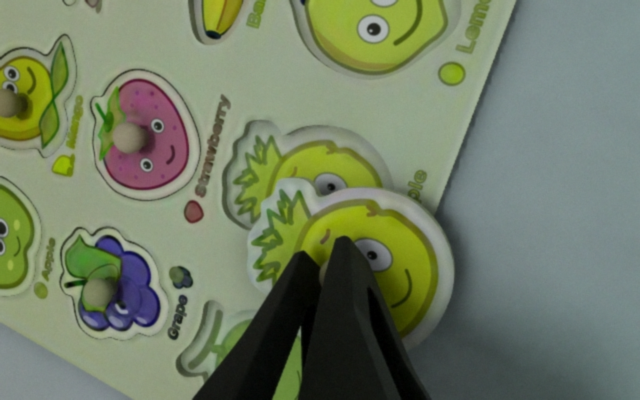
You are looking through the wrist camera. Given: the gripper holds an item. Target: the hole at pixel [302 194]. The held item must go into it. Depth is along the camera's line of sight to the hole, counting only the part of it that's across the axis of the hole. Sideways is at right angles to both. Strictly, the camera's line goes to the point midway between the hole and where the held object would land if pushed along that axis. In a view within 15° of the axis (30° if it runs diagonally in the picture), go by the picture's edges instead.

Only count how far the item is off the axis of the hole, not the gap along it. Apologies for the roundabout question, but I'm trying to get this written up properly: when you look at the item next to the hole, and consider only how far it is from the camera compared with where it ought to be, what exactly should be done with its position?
Move it farther from the camera
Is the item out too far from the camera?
No
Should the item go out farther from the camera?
Yes
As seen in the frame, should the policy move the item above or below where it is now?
Above
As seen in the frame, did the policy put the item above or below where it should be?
Below
